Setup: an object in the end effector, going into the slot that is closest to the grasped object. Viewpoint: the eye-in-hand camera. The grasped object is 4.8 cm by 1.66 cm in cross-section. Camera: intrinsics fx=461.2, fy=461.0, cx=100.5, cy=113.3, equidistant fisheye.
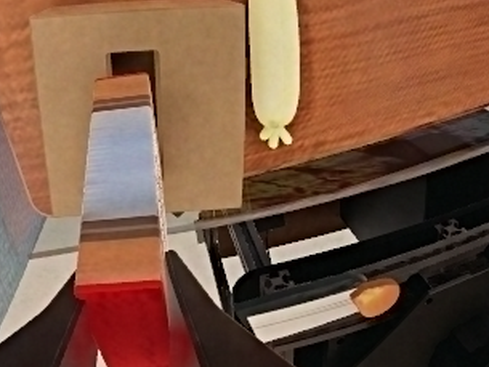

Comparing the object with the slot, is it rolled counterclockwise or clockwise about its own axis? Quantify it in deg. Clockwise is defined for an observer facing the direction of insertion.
Counterclockwise, 5°
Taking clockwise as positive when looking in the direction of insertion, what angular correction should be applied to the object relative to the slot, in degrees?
5°
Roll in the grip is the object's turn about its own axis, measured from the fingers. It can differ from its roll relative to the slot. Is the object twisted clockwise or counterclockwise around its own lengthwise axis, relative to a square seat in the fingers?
Counterclockwise
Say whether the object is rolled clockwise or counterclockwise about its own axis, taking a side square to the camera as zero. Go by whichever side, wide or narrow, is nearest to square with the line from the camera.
Counterclockwise
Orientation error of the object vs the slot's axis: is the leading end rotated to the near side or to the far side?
Near side
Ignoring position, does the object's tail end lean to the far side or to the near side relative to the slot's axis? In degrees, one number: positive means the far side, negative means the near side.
19
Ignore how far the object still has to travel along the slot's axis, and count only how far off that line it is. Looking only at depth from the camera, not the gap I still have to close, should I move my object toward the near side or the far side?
Toward the near side.
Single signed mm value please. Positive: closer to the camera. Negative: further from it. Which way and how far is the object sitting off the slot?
-2
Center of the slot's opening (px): (136, 120)
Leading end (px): (131, 134)
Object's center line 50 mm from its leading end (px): (133, 257)
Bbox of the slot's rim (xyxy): [105, 49, 164, 185]
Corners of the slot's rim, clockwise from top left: (105, 52), (159, 49), (164, 182), (114, 185)
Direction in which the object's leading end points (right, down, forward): [0.04, -0.59, 0.81]
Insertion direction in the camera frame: [0.06, -0.30, 0.95]
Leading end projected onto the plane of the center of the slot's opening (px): (131, 125)
